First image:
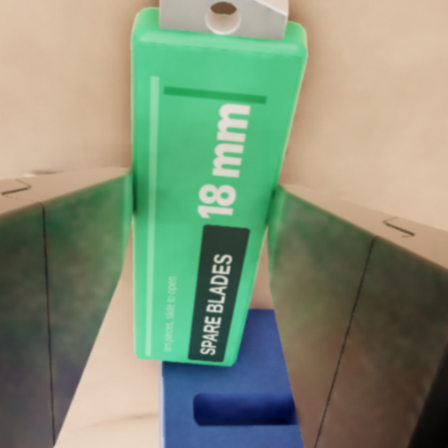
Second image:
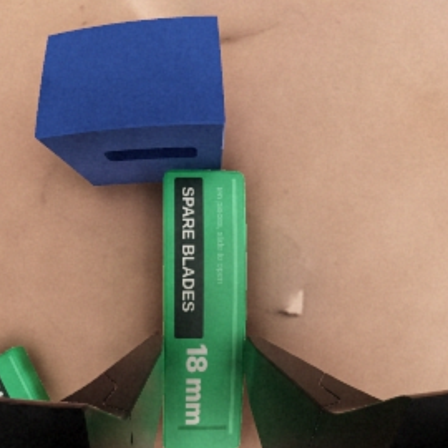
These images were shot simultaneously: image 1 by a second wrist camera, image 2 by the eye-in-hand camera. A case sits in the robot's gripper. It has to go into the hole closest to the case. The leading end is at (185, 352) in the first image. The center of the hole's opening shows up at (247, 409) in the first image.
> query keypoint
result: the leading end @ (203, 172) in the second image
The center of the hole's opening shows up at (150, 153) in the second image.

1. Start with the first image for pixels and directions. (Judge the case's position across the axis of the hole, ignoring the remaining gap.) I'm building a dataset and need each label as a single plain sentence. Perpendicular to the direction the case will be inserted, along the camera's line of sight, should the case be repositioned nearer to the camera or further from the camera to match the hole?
It should be repositioned nearer to the camera.
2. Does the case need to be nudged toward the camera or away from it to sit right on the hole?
Toward it
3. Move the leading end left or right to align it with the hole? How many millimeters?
18 mm right
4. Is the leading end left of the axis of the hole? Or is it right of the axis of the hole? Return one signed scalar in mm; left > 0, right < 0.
18
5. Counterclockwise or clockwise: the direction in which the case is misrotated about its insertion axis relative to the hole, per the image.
clockwise
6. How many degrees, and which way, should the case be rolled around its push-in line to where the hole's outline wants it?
6° counterclockwise.
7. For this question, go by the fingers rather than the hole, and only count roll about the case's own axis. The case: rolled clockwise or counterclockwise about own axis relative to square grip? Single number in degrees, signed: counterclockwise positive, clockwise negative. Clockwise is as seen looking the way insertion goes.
0
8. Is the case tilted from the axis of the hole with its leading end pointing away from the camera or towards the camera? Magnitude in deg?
0°
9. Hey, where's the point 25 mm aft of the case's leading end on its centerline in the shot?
(191, 295)
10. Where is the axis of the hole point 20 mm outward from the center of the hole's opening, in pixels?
(259, 368)
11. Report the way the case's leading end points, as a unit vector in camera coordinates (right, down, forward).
[-0.08, 0.57, 0.82]
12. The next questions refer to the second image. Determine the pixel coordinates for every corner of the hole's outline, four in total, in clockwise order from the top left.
(102, 152), (196, 146), (197, 157), (110, 161)
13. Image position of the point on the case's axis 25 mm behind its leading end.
(204, 247)
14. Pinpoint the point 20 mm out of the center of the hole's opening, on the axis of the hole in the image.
(150, 220)
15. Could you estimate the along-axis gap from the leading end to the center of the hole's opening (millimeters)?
1
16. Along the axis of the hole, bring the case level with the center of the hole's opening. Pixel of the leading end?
(203, 169)
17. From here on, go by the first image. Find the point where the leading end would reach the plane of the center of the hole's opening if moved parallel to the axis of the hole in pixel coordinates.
(185, 354)
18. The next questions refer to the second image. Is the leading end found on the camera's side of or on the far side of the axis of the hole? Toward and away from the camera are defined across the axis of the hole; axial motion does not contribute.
Far side
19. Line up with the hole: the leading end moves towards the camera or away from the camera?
Towards
